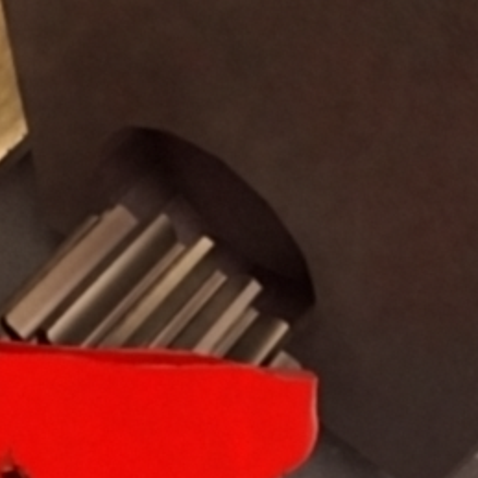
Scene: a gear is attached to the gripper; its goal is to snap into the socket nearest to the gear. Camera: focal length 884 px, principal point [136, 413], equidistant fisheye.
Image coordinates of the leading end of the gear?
[187, 310]

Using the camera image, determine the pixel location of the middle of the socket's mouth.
[202, 236]

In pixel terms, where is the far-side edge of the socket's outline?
[166, 277]

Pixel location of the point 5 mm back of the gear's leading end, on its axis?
[168, 331]

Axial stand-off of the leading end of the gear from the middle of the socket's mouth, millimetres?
9.3 mm

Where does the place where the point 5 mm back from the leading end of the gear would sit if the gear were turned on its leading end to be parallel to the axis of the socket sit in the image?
[167, 331]

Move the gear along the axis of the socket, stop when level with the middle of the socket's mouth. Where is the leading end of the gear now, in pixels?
[223, 271]

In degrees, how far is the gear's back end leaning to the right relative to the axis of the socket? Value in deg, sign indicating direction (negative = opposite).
1

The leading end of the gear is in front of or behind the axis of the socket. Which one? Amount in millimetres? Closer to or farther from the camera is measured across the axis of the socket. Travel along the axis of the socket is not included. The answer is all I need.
3.8 mm behind

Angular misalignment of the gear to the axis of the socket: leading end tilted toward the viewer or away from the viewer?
away

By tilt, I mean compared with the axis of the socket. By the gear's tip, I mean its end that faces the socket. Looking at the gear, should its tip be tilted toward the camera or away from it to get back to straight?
toward
